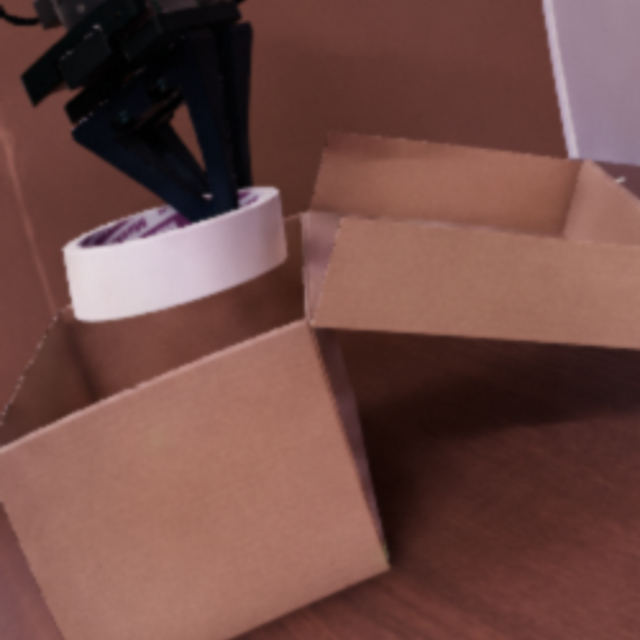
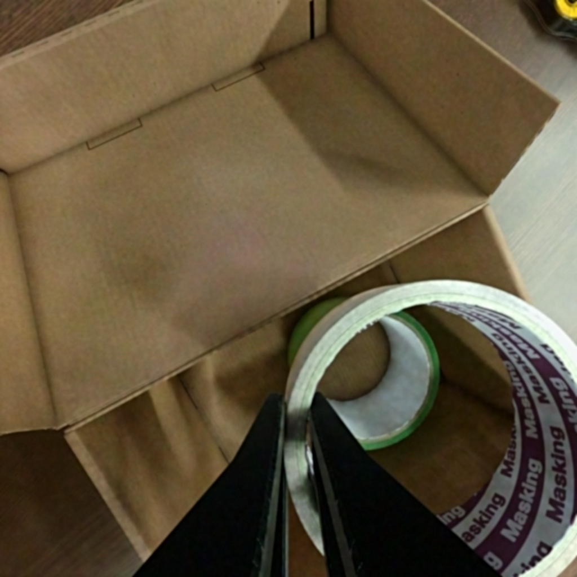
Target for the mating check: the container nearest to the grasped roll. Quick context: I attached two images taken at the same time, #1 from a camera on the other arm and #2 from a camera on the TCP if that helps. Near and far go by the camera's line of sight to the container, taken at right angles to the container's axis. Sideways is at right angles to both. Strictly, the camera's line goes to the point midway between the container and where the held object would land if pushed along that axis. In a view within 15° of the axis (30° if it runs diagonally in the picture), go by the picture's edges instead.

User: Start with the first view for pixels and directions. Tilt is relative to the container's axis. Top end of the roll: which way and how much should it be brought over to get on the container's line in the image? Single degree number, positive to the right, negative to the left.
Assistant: -7°
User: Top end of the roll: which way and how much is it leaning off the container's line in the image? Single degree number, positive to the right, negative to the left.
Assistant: 7°
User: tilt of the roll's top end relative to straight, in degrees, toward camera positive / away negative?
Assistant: -2°
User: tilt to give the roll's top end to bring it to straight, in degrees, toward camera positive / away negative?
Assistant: +2°
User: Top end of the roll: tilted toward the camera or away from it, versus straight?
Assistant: Away
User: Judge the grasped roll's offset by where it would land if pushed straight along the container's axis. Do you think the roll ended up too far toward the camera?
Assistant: Yes
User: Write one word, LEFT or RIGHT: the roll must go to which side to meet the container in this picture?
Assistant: LEFT
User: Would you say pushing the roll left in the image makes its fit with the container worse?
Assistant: No
